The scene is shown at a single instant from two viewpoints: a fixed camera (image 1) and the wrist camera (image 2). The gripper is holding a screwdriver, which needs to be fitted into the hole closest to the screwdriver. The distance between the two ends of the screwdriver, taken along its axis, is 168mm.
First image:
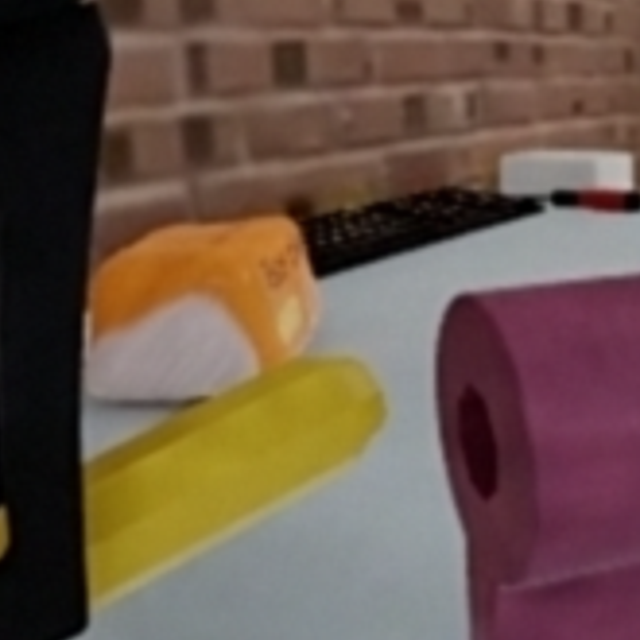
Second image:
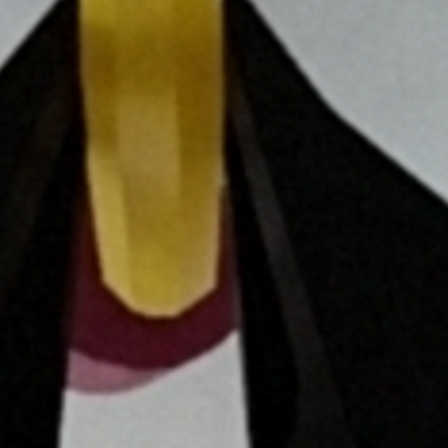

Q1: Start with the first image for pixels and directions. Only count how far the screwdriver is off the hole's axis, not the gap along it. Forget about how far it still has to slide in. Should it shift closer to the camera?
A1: No
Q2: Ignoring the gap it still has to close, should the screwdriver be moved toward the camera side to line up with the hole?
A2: No
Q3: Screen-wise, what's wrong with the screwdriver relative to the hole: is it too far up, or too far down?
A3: It's too far up on the screen.
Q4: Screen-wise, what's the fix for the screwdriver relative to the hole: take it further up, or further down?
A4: Take it further down on the screen.
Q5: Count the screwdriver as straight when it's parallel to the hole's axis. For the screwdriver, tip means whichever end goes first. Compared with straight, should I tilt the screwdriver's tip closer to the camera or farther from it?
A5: Closer to the camera.
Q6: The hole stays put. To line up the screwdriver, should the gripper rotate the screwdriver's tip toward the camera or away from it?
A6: Rotate the tip 10° toward the camera.
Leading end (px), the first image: (367,390)
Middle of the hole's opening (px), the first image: (477,442)
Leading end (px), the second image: (162,288)
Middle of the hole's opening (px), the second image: (140,254)
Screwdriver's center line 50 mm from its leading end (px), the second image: (155,118)
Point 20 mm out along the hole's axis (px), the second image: (166,224)
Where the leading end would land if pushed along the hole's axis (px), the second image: (138,308)
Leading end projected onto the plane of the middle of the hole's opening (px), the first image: (474,374)
